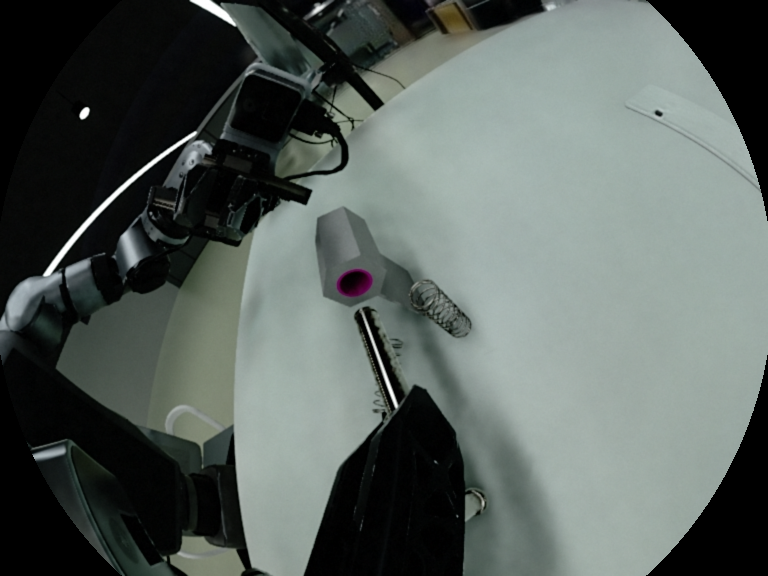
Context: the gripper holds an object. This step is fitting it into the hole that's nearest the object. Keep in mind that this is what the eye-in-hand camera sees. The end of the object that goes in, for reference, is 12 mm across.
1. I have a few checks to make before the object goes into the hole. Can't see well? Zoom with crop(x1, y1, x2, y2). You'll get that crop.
crop(270, 240, 430, 400)
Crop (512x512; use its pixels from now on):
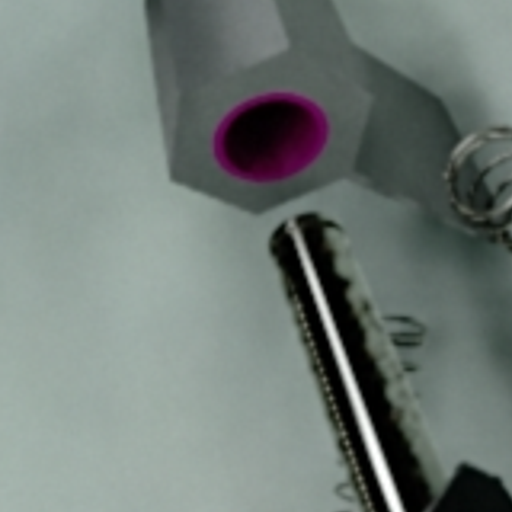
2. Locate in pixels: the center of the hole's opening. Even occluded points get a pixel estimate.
[271, 139]
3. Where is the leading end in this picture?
[304, 237]
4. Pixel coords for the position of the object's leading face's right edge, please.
[341, 224]
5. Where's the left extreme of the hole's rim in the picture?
[223, 153]
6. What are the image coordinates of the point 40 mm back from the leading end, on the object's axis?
[388, 456]
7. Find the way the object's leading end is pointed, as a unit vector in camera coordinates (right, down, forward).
[-0.31, -0.63, 0.71]
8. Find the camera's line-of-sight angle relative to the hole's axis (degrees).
44°
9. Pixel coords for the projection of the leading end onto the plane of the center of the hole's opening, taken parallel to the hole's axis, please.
[284, 171]
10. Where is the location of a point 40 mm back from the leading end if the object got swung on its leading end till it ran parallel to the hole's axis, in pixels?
[377, 465]
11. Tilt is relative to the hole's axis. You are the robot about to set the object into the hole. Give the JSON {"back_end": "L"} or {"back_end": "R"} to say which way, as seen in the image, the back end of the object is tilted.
{"back_end": "R"}
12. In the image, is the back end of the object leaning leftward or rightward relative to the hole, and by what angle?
Rightward, 2°
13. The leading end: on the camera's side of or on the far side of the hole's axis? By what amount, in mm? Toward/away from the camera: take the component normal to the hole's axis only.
Far side, 8.0 mm
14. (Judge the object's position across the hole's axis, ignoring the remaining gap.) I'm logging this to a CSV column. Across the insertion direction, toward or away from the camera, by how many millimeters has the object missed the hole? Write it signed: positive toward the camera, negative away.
-8.0
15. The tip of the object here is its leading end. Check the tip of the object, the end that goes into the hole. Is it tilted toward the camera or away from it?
Away from it
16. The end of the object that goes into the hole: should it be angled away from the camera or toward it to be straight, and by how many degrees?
Toward the camera, 2°
